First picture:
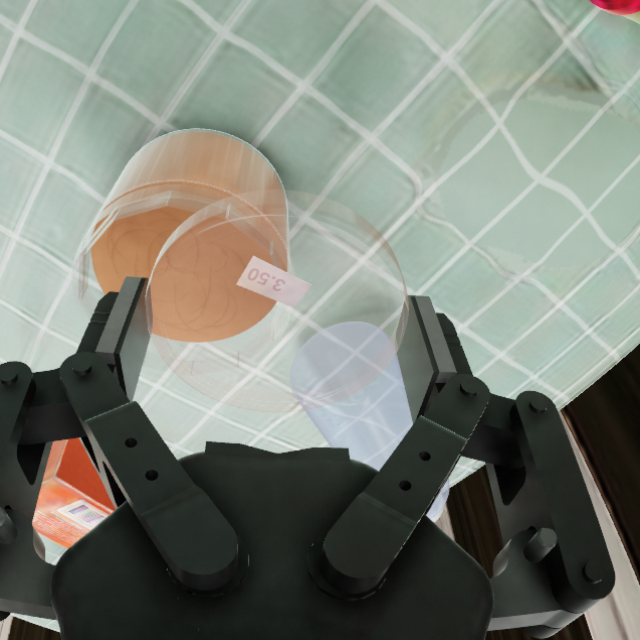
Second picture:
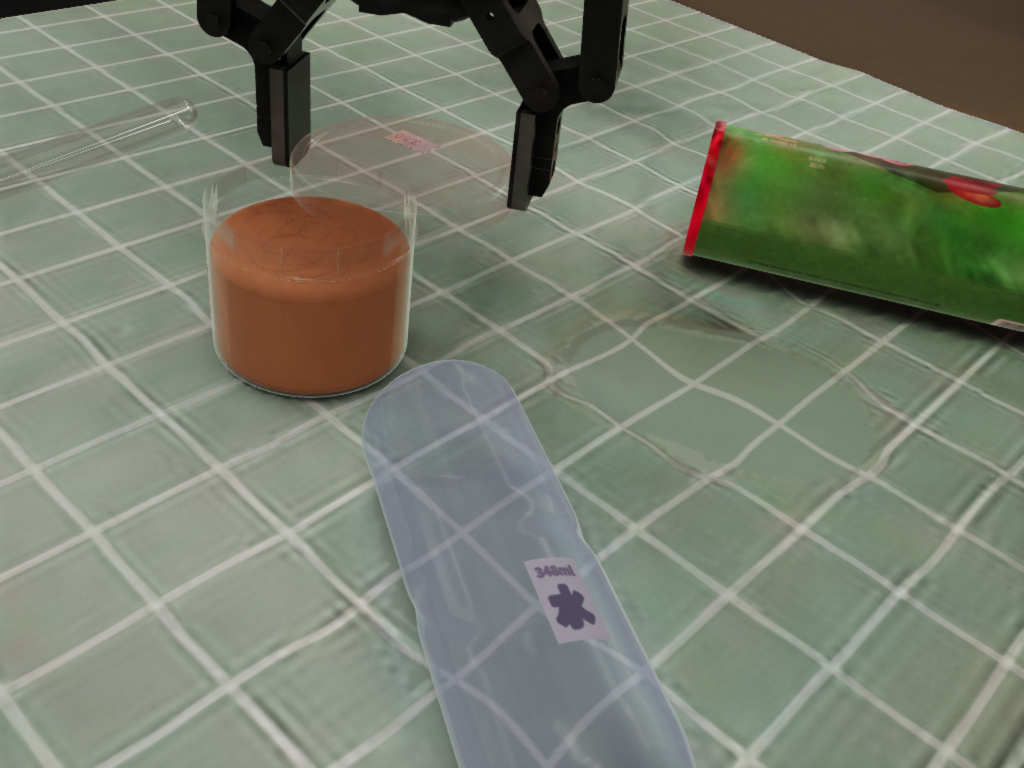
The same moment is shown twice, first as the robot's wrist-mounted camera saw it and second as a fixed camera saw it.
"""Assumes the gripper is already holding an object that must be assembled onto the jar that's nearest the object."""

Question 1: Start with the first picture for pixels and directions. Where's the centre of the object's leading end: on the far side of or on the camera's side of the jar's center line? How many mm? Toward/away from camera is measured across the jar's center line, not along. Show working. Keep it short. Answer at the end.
The first picture: leading end at (276, 306), jar at (179, 300)
The second picture: leading end at (404, 186), jar at (312, 198)
Let g be the gap along the axis, d the offset away from the first picture's camera, and s the offset to the right in the first picture
s ≈ 32.5 mm
In the first picture it looks -5.3 mm out along the axis: 0.63 g + 0.77 d - 0.11 s = -5.3
In the second picture it looks 5.5 mm out along the axis: 0.88 g - 0.42 d - 0.2 s = 5.5
Solving: g = 9.0 mm, d = -9.6 mm
Answer: 9.6 mm to the camera's side
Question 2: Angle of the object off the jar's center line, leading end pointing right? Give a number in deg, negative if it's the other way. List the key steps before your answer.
Leading end at (276, 306)
10 mm back along its center line: (276, 326)
If it were straight, that would be at (277, 326)
The difference has a component of 0.6 px left
At about 3.23 px/mm, that's 0.6 / 3.23 = 0.2 mm
Its back end leans asin(0.2 / 10) = 1° that way, so its leading end points right
Answer: 1
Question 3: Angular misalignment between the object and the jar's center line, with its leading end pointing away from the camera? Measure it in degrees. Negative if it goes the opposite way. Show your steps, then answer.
If it were straight, the object would be seen about 39° from end-on
It's seen about 38° from end-on
Its back end leans 39 - 38 = 1° towards the camera, so its leading end points away from the camera
Answer: 1
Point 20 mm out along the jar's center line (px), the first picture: (170, 339)
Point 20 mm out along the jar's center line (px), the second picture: (312, 149)
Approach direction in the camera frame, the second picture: [-0.12, 0.79, 0.60]
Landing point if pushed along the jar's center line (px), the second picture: (403, 208)
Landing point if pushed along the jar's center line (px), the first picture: (276, 289)
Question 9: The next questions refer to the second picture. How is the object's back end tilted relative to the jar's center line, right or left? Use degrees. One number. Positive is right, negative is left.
-1
